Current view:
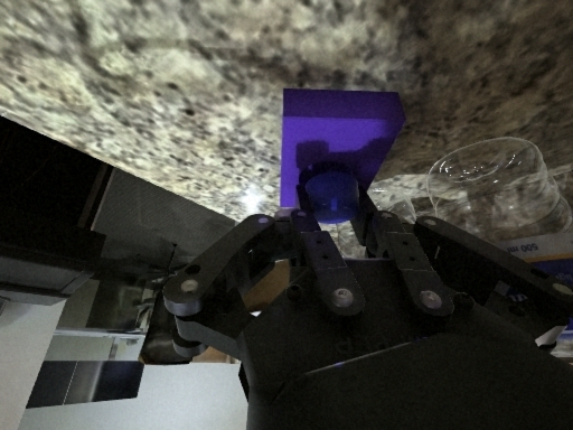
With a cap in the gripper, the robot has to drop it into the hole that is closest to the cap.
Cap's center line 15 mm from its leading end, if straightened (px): (333, 207)
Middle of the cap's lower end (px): (331, 185)
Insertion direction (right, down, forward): [0.00, -0.88, 0.47]
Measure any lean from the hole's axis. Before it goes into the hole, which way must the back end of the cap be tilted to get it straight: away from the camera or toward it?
The back end must be tilted 3° toward the camera.
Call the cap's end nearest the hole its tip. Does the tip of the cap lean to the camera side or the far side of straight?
It leans to the camera side, by 3°.
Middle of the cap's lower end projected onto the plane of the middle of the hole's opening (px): (330, 179)
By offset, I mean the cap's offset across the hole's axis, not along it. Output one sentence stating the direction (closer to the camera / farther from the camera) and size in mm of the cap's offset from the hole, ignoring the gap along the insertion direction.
The cap is 2 mm farther from the camera.
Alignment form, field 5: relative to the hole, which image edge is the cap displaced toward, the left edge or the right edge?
Right edge
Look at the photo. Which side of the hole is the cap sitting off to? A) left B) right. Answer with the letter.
B
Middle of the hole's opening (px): (325, 178)
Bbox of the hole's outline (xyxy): [298, 161, 352, 193]
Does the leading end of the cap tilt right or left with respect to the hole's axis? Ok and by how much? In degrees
Right, 1°
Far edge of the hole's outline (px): (326, 193)
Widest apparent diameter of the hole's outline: 54 px
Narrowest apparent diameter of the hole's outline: 32 px
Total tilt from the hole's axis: 4°
